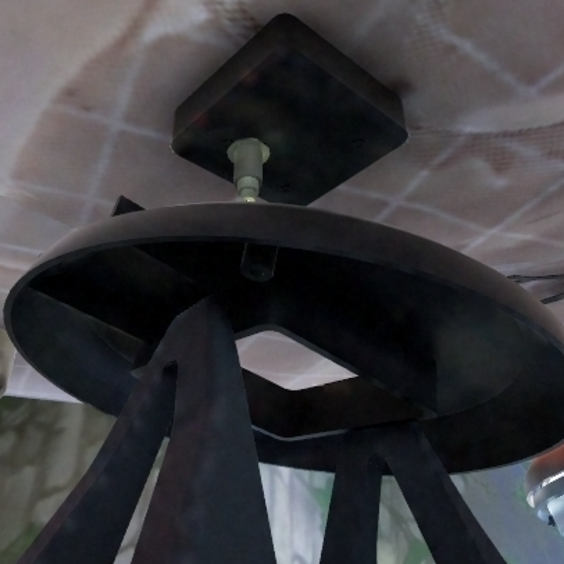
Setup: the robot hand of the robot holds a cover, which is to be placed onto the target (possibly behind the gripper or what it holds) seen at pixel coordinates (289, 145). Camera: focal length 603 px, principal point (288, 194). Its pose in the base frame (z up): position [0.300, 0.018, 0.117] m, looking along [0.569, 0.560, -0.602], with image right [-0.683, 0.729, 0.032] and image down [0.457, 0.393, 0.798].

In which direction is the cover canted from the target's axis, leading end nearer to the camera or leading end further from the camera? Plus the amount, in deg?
1° further
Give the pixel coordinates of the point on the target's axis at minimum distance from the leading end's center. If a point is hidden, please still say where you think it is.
(296, 294)
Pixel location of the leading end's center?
(286, 337)
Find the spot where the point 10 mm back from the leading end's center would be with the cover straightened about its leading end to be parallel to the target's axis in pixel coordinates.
(287, 378)
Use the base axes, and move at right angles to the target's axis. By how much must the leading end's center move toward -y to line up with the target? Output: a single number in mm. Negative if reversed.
13.5
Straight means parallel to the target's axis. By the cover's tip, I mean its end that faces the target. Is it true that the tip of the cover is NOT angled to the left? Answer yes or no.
yes
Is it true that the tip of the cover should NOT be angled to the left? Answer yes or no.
no
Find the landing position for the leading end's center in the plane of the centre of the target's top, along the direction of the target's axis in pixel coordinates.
(281, 197)
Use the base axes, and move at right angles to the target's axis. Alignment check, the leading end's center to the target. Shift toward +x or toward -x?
-x
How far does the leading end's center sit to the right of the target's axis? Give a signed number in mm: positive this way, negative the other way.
-2.7
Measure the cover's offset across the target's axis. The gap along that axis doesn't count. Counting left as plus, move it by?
-2.7 mm
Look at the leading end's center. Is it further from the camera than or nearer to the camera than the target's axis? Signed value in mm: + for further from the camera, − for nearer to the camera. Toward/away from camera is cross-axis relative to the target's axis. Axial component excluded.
22.2
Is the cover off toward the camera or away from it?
away
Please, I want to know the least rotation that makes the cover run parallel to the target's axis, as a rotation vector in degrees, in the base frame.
[-8, -6, 0]
